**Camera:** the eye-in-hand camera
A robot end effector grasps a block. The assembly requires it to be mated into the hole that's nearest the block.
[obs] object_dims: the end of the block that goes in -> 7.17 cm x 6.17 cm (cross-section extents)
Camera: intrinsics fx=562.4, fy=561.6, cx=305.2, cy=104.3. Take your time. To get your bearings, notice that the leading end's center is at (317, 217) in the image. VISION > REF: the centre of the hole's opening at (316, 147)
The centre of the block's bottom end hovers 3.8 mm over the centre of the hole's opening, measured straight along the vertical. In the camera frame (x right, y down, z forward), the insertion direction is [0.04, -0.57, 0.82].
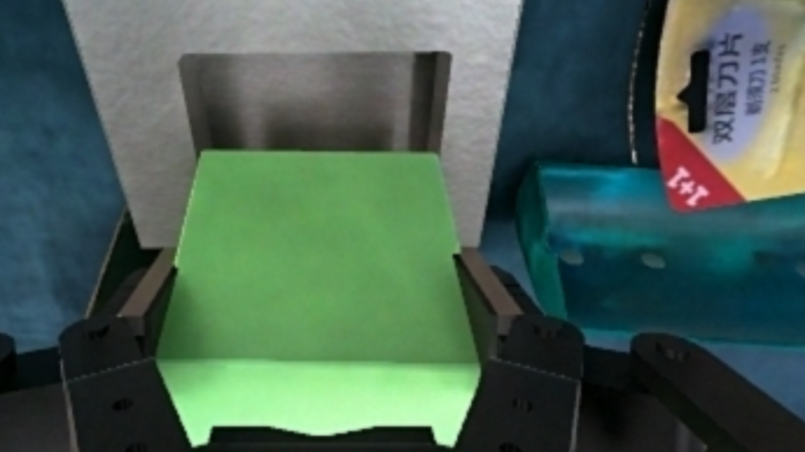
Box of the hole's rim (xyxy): [173, 47, 452, 222]
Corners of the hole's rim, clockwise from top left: (173, 54), (452, 47), (433, 221), (209, 222)
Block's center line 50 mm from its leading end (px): (311, 364)
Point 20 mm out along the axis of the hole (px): (313, 192)
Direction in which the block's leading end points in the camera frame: [0.05, -0.60, 0.80]
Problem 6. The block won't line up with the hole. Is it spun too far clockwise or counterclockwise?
It's spun 2° too far clockwise.
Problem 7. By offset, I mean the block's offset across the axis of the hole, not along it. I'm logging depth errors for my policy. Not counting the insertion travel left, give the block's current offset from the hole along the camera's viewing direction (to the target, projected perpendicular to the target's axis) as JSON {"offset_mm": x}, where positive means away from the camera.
{"offset_mm": 26.7}
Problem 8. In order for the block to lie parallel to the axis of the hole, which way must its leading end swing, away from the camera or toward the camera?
Away
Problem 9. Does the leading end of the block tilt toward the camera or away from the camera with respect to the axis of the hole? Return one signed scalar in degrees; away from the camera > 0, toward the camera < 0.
-2
